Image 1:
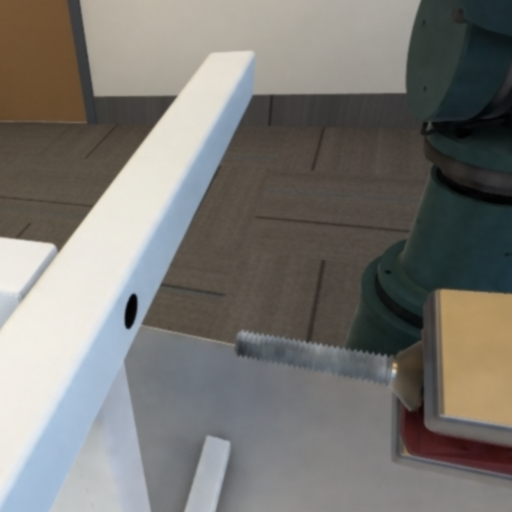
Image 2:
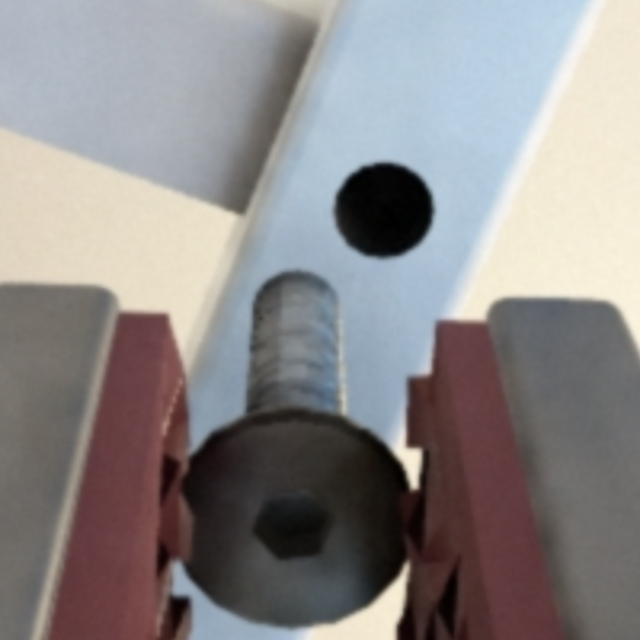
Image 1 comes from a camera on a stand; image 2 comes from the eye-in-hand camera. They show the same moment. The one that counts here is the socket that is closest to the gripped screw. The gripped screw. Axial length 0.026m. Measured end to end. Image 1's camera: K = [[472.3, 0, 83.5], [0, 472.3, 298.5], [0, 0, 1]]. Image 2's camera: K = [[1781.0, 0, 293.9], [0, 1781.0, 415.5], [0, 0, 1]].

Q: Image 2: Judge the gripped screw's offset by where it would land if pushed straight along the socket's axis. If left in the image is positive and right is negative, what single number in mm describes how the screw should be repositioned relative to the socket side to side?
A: -5.2 mm

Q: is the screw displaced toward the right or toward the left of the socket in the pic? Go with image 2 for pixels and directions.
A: toward the left

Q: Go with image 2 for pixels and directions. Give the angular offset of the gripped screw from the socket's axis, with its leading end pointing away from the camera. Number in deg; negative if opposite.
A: 0
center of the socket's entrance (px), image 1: (131, 311)
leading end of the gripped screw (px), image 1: (236, 342)
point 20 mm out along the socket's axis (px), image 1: (251, 332)
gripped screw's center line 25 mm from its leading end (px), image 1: (414, 375)
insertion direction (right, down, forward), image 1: [-0.90, -0.15, 0.41]
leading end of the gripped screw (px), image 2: (296, 307)
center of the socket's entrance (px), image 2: (383, 211)
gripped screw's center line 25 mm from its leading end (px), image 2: (293, 516)
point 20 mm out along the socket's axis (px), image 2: (391, 326)
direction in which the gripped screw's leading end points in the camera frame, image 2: [0.01, -0.41, 0.91]
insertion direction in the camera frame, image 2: [0.02, -0.41, 0.91]
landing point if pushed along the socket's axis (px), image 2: (302, 208)
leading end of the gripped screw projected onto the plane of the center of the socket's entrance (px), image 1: (137, 324)

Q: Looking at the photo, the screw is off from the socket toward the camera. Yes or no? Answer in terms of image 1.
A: No

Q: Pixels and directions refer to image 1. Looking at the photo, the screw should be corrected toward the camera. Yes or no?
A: Yes

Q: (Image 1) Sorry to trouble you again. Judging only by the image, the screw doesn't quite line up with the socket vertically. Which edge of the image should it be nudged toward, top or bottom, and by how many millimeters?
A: Top, 2.1 mm
